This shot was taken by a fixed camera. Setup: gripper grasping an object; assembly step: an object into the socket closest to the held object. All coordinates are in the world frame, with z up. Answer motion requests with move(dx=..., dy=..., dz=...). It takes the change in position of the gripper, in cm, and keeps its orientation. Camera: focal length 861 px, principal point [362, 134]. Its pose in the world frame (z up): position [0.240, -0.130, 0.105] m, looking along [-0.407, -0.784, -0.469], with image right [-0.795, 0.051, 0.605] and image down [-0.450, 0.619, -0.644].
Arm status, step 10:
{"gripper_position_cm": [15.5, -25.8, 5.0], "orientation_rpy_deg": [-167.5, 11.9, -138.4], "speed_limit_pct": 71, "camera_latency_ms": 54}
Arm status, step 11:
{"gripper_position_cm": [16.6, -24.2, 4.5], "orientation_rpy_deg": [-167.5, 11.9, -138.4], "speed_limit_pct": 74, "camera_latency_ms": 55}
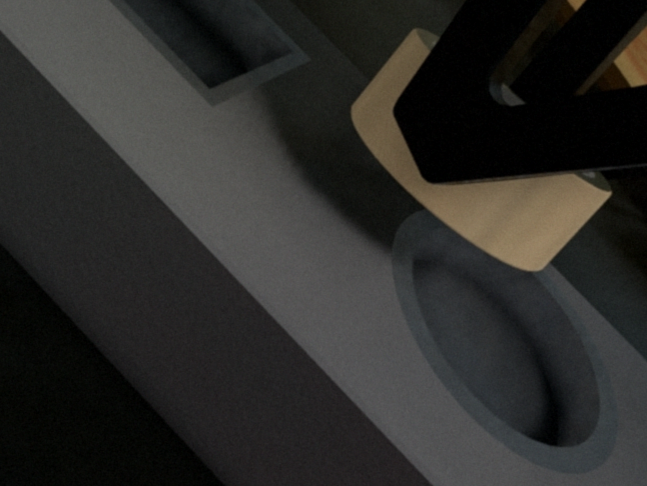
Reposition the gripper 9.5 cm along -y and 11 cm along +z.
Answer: move(dx=0.0, dy=-9.5, dz=11.0)
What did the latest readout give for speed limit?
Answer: 74%
